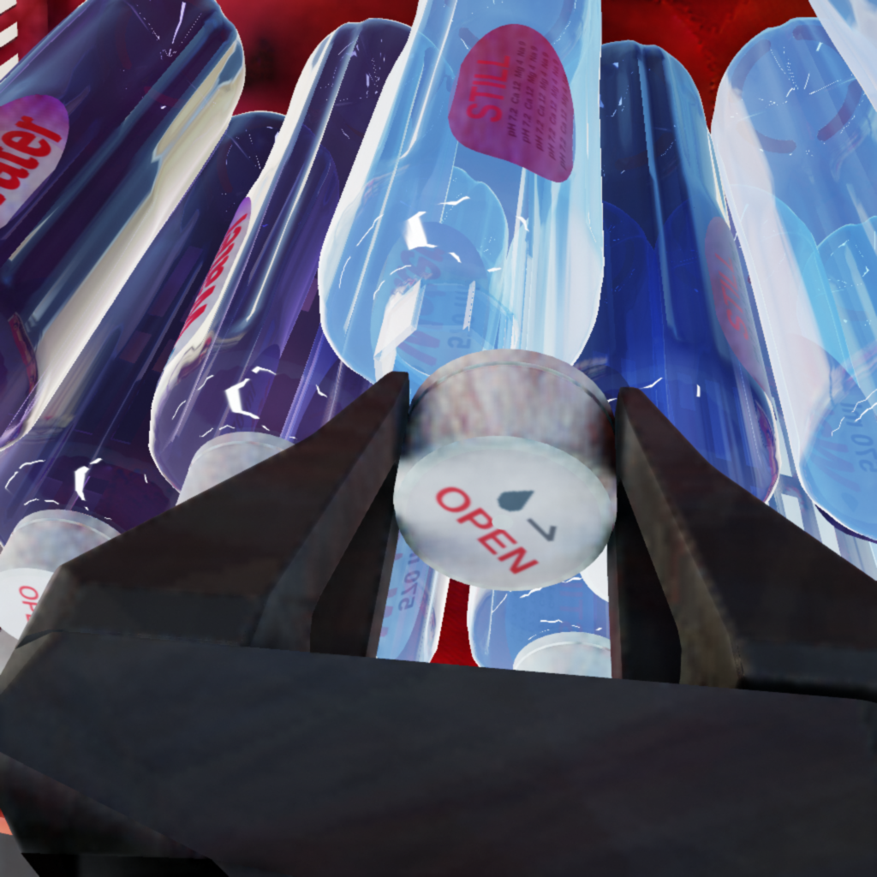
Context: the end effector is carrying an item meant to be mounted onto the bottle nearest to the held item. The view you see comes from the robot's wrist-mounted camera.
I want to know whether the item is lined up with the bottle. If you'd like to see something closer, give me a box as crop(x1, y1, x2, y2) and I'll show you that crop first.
crop(320, 90, 810, 580)
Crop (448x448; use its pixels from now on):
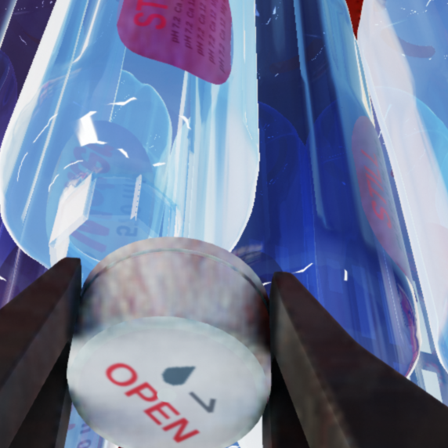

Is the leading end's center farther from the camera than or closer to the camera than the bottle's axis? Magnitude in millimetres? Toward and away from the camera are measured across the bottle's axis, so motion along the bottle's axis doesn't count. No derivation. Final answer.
closer, 14 mm

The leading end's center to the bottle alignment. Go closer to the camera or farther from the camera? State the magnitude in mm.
farther, 14 mm

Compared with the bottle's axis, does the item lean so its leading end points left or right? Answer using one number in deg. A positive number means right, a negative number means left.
0.1

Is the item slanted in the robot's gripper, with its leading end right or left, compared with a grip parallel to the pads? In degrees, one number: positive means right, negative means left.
0.5

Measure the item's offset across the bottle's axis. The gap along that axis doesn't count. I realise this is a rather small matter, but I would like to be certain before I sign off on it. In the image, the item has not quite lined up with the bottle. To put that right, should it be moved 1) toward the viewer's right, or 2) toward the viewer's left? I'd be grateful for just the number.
2
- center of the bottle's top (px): (111, 267)
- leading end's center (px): (173, 312)
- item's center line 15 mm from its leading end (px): (168, 374)
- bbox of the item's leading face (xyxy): [79, 234, 270, 380]
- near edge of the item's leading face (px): (186, 235)
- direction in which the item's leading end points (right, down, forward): [0.11, -0.65, 0.75]
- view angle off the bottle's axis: 37.2 degrees
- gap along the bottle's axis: 29 mm
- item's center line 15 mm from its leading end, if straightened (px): (168, 373)
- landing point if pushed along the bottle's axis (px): (181, 215)
